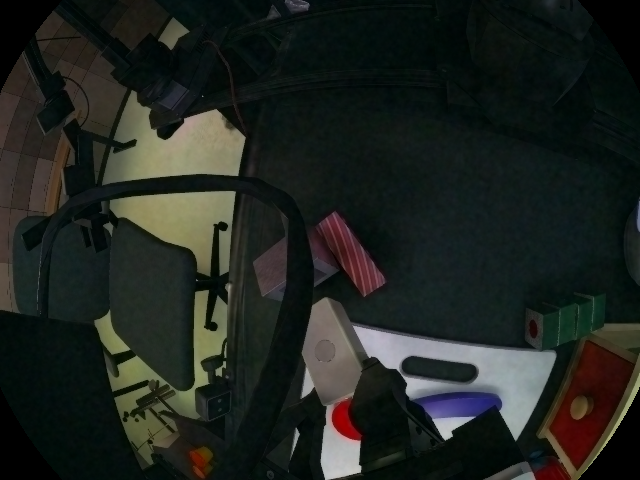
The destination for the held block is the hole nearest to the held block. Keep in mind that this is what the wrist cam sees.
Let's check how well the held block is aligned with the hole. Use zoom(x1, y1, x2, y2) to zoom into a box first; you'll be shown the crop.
zoom(210, 220, 420, 430)
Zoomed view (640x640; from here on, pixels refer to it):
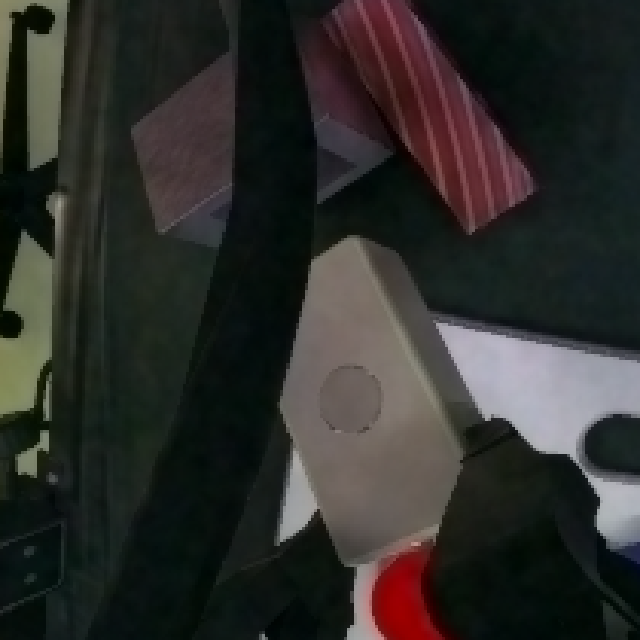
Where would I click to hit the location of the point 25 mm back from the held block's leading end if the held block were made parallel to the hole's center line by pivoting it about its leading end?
(357, 363)
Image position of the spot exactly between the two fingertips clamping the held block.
(409, 466)
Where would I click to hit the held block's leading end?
(320, 275)
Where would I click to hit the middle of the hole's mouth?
(283, 190)
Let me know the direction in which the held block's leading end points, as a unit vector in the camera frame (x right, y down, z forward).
[-0.35, -0.70, 0.62]
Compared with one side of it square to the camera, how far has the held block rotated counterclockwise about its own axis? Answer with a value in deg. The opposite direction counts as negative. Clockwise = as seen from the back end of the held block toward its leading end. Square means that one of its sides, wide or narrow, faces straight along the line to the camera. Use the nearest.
25.3
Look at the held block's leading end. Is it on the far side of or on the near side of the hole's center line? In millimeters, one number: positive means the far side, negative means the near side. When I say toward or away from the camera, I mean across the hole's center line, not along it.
-4
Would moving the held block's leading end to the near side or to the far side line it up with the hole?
far side
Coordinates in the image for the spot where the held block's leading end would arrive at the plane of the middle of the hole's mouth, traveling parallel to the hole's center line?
(283, 183)
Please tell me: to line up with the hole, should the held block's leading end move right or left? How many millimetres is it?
left, 1 mm
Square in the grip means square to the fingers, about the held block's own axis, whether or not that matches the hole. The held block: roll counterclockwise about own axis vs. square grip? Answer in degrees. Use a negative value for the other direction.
-0.8
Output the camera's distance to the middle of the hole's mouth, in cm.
20.5 cm
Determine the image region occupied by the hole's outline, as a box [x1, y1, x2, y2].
[206, 142, 358, 231]
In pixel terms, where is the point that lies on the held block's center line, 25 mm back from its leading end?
(356, 362)
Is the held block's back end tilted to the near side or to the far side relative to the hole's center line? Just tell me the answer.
near side
